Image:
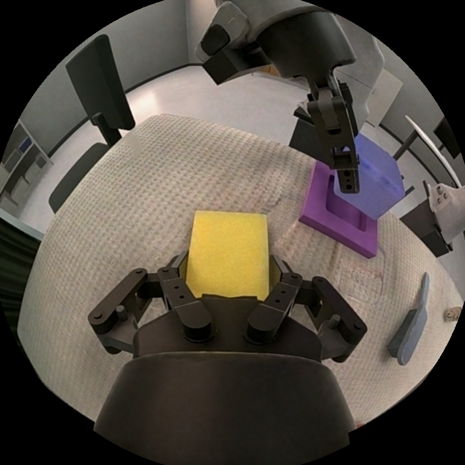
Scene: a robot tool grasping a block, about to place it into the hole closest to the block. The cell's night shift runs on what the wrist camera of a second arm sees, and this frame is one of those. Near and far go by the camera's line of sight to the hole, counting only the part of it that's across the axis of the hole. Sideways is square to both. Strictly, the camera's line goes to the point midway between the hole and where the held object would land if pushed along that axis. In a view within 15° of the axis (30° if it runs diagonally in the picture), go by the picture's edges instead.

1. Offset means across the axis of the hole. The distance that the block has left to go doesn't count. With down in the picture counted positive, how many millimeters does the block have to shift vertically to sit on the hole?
4.4 mm

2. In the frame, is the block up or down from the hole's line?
It's up from the line in the frame.
